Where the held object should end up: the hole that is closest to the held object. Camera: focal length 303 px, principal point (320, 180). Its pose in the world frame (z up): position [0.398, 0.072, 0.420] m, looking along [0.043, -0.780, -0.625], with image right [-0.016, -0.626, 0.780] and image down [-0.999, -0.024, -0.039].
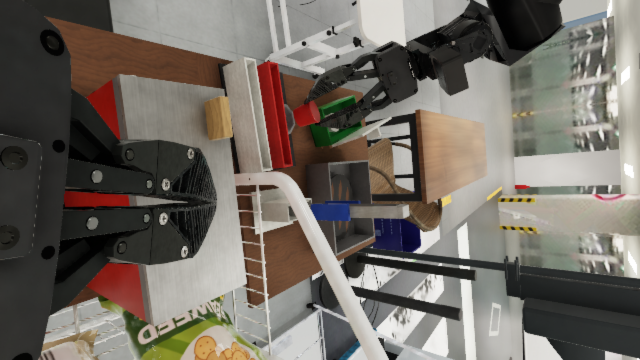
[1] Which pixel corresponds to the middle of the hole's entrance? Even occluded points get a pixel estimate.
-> (284, 119)
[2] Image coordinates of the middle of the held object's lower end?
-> (297, 118)
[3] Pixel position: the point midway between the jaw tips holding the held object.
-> (308, 114)
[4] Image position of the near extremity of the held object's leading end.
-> (294, 118)
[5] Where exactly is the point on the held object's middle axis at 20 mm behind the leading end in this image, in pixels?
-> (308, 113)
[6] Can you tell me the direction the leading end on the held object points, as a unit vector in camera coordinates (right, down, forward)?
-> [-0.89, 0.27, 0.37]
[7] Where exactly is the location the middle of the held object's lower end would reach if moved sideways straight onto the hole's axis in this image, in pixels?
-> (296, 116)
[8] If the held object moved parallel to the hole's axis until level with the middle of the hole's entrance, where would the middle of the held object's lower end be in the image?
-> (285, 120)
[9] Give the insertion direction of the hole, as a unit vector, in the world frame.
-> [0.00, 0.00, -1.00]
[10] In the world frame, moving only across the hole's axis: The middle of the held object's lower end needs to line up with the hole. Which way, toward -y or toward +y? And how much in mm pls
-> Hard to tell from this view: somewhere between 5.0 mm -y and 5.0 mm +y. I'd look again from closer, or from another side.
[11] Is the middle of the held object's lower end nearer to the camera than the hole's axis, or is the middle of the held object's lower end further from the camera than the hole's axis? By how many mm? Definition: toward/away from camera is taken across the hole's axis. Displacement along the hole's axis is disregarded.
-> Unclear from this view: probably between 1.0 mm nearer and 10.0 mm further. A closer look or another angle would help.
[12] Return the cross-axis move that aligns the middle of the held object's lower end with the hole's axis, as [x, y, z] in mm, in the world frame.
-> [2.7, 2.9, 0.0]
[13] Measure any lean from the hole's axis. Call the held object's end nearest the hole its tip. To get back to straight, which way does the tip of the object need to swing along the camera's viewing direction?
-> Away from the camera
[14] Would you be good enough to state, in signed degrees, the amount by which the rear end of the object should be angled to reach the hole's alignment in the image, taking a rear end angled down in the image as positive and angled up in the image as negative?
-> +8°
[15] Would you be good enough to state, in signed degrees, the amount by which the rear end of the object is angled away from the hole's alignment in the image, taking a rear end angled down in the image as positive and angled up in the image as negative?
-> -8°
